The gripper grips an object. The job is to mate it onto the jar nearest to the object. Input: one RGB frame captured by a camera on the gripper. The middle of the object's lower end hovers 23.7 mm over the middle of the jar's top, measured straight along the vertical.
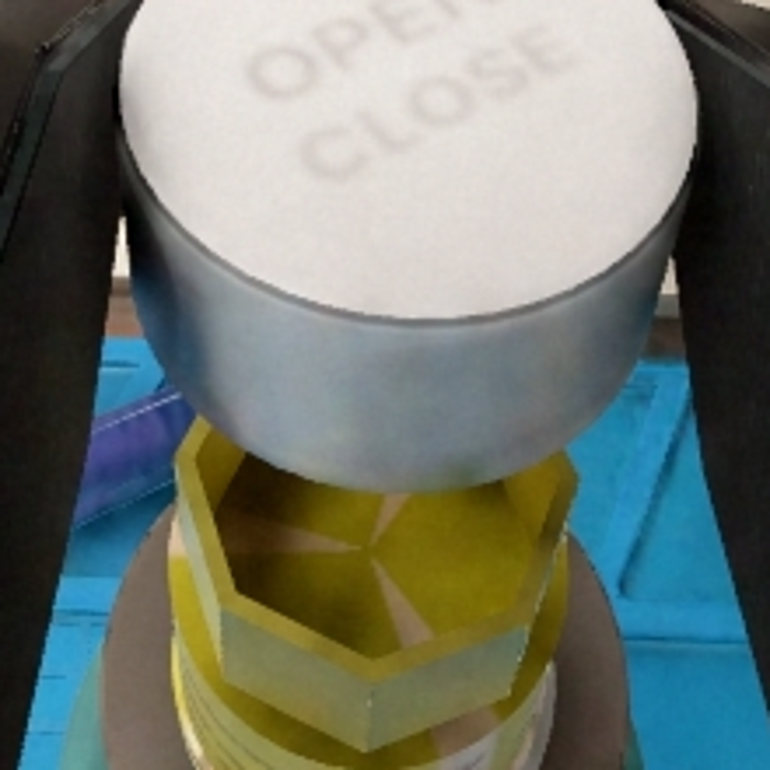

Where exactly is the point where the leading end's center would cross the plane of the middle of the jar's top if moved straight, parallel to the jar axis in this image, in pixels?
(375,421)
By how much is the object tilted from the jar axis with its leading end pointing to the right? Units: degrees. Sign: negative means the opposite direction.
0
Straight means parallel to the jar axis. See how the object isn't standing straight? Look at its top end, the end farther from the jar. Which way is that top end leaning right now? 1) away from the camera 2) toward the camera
1
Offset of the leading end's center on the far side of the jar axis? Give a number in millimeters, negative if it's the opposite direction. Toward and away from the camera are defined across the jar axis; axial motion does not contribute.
3.7
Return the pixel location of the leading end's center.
(391,245)
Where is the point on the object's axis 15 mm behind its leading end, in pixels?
(405,93)
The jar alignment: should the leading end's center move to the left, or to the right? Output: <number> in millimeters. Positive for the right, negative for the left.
0.4
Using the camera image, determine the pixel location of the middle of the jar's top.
(376,467)
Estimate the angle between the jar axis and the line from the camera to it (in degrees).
26°
